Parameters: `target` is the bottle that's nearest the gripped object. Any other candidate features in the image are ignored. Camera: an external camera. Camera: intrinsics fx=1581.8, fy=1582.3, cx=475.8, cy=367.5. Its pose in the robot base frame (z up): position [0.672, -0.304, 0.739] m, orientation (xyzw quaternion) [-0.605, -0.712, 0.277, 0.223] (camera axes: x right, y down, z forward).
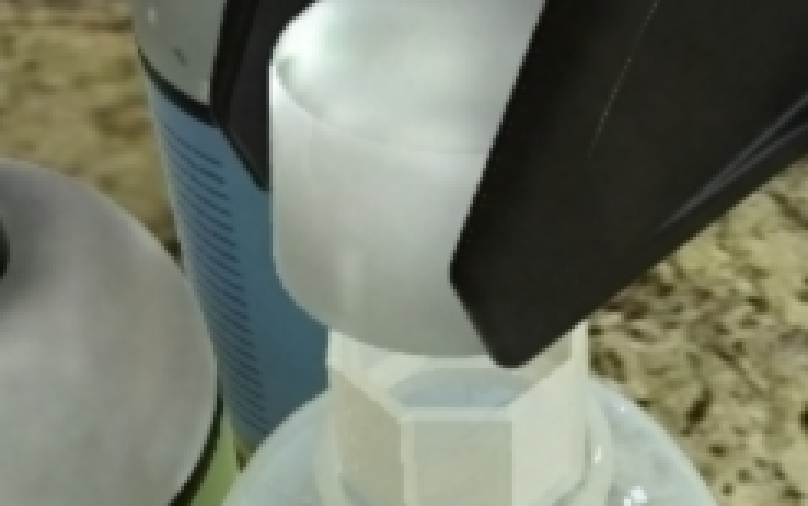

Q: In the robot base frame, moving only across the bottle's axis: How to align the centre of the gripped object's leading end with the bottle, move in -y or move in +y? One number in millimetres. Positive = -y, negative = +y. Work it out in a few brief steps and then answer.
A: Move right ≈ 1.0 mm, along [-0.21, 0.98, 0.00]
Move away from the camera ≈ -4.3 mm, along [-0.98, -0.21, 0.00]
y: 1.0 × 0.98 + -4.3 × -0.21 = 1.9 mm
Answer: -1.9

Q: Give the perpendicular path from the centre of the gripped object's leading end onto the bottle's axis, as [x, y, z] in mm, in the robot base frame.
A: [4.0, 1.8, 0.0]

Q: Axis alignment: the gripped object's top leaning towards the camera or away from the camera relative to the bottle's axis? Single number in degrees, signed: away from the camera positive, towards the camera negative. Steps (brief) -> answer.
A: If it were straight, the gripped object would be seen about 46° from end-on
It's seen about 54° from end-on
Its top leans 54 - 46 = 8° away from the camera, so its bottom points towards the camera
Answer: 8

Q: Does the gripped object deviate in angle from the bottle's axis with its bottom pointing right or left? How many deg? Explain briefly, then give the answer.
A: Bottom at [444, 251]
10 mm back along its center line: [448, 150]
If it were straight, that would be at [440, 161]
The difference has a component of 8.5 px right
At about 12.4 px/mm, that's 8.5 / 12.4 = 0.7 mm
Its top leans asin(0.7 / 10) = 4° that way, so its bottom points left
Answer: left, 4°

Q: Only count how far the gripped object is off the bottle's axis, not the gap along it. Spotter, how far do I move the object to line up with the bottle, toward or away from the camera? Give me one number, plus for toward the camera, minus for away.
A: +4.3 mm

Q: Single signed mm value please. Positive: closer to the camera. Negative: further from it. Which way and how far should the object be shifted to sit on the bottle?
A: 4.3

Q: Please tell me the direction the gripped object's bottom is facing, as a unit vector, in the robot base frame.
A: [0.15, -0.04, -0.99]

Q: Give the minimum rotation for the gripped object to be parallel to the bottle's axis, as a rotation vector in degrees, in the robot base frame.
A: [2, 9, 0]
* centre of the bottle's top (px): [458, 323]
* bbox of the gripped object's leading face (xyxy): [273, 158, 613, 359]
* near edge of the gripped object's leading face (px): [450, 360]
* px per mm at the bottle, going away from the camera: 8.5
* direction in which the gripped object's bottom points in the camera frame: [-0.05, 0.77, 0.64]
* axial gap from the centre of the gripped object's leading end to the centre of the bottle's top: 4.4 mm
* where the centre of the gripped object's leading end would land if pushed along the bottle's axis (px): [446, 287]
